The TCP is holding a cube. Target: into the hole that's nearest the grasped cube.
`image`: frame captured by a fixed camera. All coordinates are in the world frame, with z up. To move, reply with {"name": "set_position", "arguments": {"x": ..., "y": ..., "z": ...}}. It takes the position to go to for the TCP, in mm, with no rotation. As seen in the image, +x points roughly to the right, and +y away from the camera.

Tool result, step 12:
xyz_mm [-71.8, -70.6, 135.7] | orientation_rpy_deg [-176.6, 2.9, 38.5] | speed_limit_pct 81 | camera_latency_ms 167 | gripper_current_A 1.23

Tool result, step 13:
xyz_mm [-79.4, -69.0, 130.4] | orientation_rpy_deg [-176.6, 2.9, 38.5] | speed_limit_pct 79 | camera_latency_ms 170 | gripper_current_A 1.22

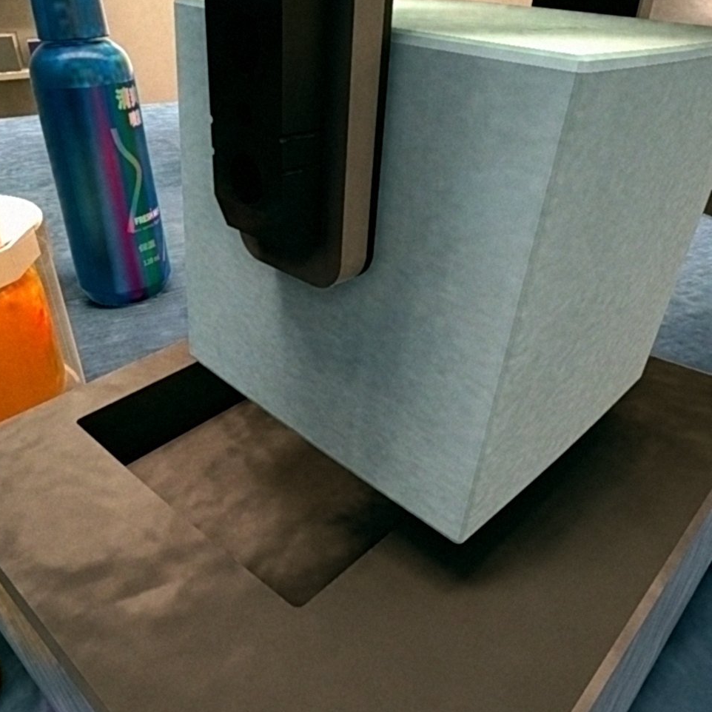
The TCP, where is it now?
[-79.4, -69.0, 130.4]
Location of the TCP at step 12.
[-71.8, -70.6, 135.7]
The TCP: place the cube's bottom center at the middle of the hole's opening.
{"name": "set_position", "arguments": {"x": -104.7, "y": -62.7, "z": 117.6}}
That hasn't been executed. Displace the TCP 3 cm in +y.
{"name": "set_position", "arguments": {"x": -79.4, "y": -39.0, "z": 130.4}}
